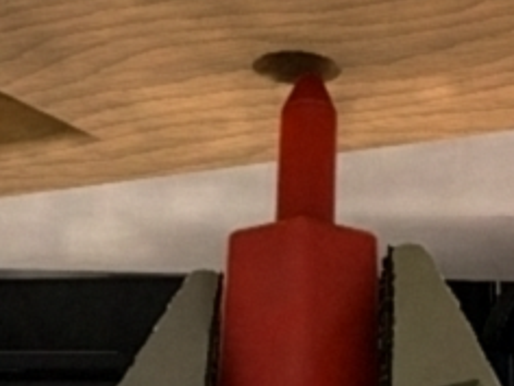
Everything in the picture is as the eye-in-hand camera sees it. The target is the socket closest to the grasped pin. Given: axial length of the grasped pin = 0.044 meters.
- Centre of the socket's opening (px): (297, 68)
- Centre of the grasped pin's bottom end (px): (310, 78)
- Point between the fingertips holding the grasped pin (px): (304, 284)
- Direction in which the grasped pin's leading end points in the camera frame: [-0.01, -0.90, 0.44]
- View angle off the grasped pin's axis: 61°
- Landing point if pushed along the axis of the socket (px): (310, 69)
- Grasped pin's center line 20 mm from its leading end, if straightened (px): (302, 235)

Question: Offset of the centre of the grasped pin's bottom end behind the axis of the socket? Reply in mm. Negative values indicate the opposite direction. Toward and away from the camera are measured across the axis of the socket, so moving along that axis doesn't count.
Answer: 0

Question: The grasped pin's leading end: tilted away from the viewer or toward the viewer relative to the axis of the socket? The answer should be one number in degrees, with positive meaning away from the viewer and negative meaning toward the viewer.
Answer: 7

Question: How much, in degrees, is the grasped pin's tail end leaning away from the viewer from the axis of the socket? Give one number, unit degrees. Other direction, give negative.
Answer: -7

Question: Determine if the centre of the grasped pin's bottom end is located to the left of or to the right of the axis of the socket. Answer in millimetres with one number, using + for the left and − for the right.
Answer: -2

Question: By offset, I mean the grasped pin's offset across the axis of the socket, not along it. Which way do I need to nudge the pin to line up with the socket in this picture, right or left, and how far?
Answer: Left, 2 mm

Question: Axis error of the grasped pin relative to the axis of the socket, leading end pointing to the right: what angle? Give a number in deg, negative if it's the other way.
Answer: -1

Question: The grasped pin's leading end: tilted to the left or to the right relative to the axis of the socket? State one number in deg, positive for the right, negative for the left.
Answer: -1
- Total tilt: 7°
